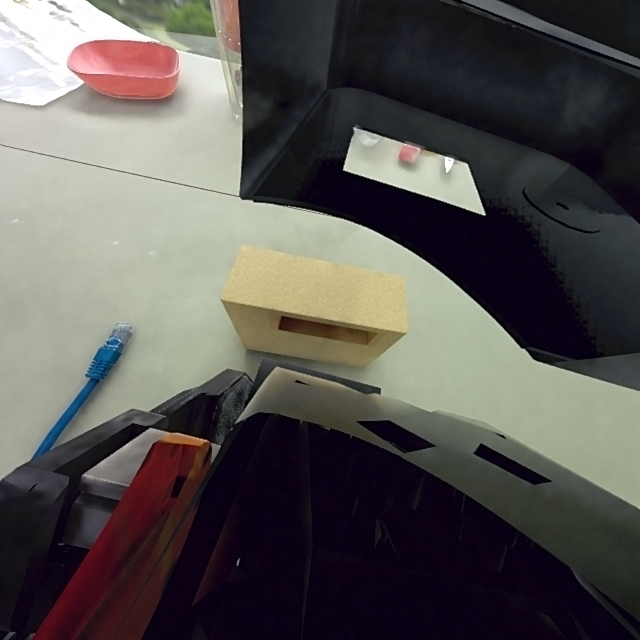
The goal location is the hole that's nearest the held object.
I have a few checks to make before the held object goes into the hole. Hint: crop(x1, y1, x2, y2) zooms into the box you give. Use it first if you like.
crop(230, 270, 460, 500)
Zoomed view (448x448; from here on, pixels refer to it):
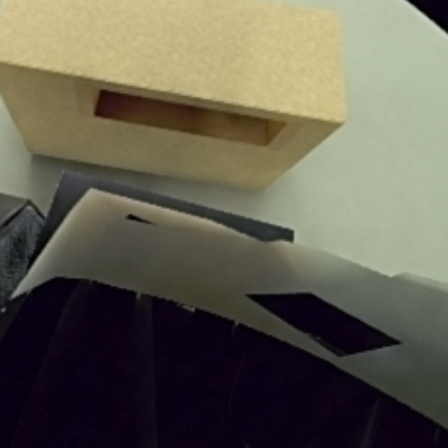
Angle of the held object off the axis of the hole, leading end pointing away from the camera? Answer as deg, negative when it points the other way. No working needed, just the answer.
+4.5
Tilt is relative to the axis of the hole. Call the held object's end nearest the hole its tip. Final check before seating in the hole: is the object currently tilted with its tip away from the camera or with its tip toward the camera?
It is tilted with its tip 4.5° away from the camera.
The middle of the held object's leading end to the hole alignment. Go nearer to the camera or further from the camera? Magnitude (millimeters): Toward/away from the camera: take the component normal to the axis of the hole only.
Further, 9 mm
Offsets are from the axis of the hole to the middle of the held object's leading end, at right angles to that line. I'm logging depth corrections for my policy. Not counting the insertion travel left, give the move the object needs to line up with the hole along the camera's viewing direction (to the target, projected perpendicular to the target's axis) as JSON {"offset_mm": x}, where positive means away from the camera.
{"offset_mm": 9}
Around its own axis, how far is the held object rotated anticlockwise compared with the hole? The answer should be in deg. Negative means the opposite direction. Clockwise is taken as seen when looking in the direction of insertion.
-2.1
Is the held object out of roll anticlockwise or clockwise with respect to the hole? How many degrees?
Clockwise, 2.1°
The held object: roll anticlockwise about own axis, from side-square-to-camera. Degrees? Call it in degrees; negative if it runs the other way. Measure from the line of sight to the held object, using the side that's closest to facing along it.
-6.8
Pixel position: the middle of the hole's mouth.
(185, 119)
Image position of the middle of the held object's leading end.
(173, 211)
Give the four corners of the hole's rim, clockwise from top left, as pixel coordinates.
(91, 87), (288, 122), (266, 146), (93, 116)
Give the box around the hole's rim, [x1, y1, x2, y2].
[91, 87, 288, 146]
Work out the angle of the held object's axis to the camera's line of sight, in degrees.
72.1°
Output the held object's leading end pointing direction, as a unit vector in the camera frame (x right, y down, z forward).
[0.20, -0.82, 0.54]
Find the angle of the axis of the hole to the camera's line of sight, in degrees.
64.5°
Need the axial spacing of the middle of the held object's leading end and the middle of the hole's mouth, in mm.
30 mm
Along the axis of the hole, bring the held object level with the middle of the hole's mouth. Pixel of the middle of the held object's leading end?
(187, 105)
